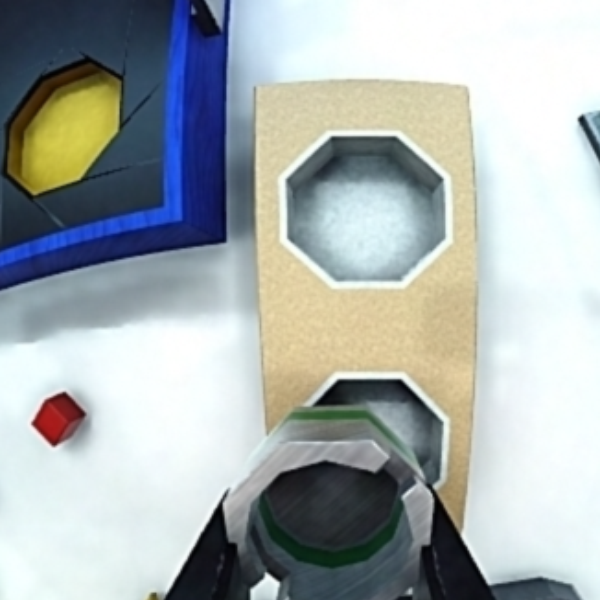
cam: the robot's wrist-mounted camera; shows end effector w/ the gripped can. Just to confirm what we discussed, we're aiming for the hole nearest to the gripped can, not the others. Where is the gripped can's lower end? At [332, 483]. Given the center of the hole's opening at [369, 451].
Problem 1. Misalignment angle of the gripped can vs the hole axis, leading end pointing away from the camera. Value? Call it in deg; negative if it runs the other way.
0
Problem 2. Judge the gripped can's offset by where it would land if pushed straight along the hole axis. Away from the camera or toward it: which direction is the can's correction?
Toward the camera.
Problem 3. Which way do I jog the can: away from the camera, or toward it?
toward
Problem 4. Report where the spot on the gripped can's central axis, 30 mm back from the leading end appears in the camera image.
[328, 541]
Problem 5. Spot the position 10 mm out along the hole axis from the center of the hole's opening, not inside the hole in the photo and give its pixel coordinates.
[371, 463]
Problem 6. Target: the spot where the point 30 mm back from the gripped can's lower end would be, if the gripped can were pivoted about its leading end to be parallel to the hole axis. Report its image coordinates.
[326, 541]
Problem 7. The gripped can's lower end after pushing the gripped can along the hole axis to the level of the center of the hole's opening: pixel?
[334, 460]
